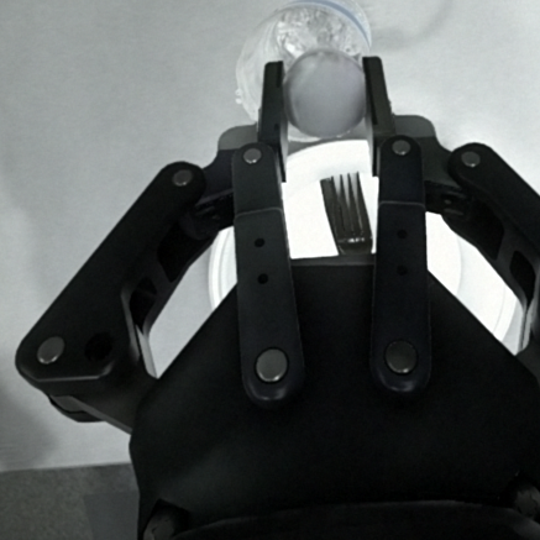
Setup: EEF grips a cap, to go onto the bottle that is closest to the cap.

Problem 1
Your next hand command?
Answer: Swing the cap's rear end 4° left, pivoting on its leading end. Shift the cap 13.4 mm left and 6.9 mm down in the image. Then push it straight on.
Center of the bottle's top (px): (290, 102)
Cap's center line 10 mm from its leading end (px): (325, 95)
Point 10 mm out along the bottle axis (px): (286, 109)
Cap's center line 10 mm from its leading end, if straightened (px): (323, 95)
